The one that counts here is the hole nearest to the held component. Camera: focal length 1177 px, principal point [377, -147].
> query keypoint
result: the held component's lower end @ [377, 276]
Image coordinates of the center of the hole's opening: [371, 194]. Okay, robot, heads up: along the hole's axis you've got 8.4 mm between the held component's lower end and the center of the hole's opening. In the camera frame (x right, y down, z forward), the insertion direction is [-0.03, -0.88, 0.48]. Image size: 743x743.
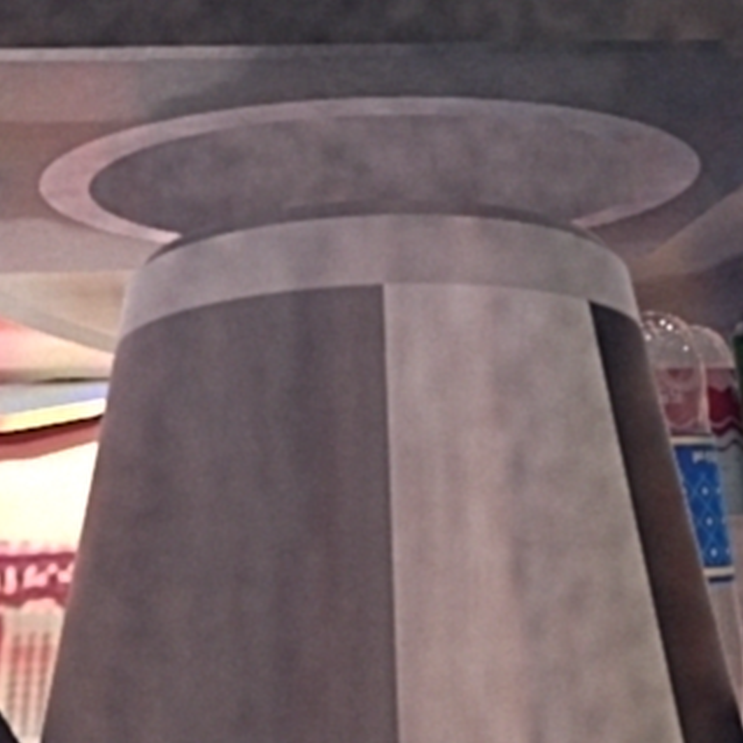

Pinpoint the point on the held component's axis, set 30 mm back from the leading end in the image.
[387, 614]

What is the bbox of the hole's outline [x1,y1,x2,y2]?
[90, 114, 651, 246]

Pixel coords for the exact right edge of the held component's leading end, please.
[616, 268]

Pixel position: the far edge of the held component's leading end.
[378, 333]

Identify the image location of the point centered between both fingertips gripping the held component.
[394, 721]

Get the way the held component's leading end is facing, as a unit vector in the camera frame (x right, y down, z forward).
[-0.03, -0.82, 0.57]

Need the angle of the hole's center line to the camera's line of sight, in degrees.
77°

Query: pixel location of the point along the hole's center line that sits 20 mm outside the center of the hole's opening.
[376, 396]

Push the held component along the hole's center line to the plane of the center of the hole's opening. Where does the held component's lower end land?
[375, 195]

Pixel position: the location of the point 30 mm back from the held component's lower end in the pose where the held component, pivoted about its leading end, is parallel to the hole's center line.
[387, 613]

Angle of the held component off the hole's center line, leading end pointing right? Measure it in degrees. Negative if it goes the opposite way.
0

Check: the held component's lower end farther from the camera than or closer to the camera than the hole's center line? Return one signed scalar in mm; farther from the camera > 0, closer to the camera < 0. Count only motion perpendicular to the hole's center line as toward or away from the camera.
0.7

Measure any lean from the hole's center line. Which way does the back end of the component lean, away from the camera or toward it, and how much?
Toward the camera, 6 degrees.

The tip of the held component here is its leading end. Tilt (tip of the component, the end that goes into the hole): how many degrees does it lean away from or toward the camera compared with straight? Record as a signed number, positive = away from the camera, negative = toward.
6°
